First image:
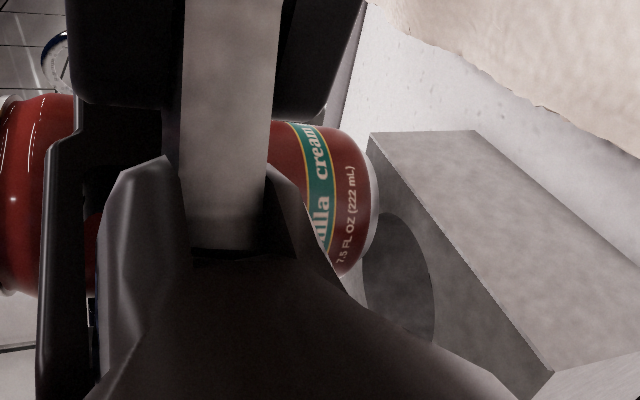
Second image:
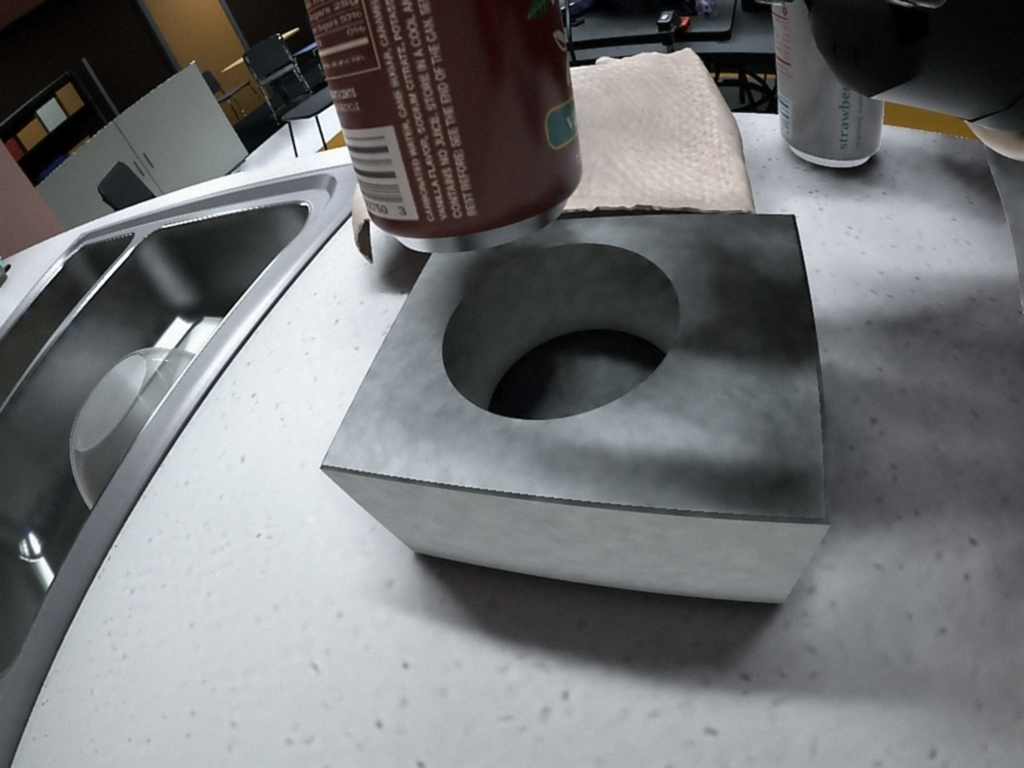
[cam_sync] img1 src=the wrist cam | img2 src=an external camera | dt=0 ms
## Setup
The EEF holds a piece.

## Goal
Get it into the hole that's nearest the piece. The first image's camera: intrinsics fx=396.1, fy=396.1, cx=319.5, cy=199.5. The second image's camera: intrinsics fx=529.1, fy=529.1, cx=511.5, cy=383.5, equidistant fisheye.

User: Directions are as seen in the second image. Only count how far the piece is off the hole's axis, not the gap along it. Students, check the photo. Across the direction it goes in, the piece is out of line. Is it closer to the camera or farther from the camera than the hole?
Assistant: Farther
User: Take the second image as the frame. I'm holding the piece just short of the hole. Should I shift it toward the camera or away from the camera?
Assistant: I should shift it toward the camera.
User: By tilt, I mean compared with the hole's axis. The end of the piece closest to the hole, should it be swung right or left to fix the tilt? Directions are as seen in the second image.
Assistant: It should be swung right.
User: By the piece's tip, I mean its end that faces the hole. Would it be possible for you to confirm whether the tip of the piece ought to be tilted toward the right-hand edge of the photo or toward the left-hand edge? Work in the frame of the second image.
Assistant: It ought to be tilted toward the right-hand edge.
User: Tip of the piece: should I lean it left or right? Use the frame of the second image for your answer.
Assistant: Right.
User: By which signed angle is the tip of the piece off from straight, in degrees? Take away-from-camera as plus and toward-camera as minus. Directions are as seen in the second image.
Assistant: -7°
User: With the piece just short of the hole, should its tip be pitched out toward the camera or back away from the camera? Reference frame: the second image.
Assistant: Back away from the camera
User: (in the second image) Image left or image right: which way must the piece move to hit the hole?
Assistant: Image right
